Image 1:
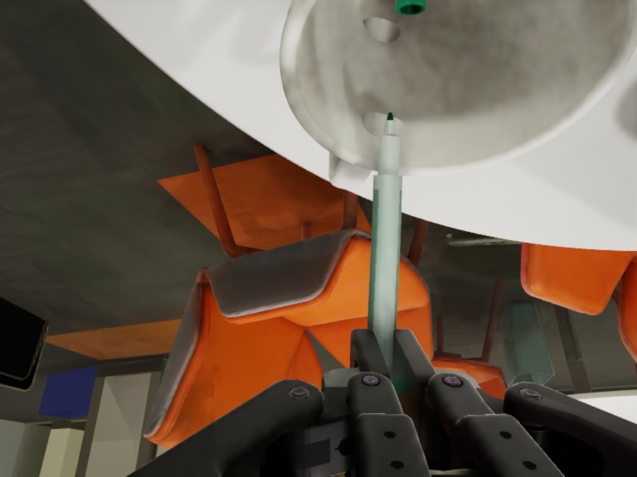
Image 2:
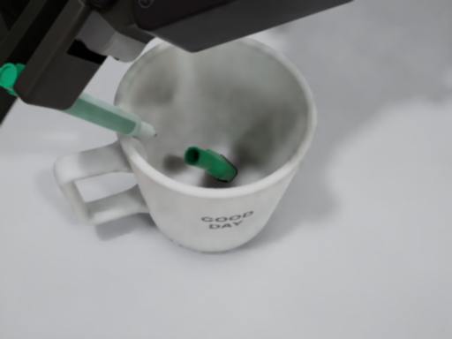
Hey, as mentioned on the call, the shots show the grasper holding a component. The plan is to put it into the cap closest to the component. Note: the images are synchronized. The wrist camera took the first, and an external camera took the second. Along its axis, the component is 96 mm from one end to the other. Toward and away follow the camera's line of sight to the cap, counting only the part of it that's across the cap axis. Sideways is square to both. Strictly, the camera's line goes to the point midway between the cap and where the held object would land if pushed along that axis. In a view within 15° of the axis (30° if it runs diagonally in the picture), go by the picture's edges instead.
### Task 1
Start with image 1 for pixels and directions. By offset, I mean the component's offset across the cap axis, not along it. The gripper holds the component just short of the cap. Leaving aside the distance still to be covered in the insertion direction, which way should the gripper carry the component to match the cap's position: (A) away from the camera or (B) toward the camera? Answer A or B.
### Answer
A
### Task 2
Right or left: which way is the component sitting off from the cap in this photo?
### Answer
left
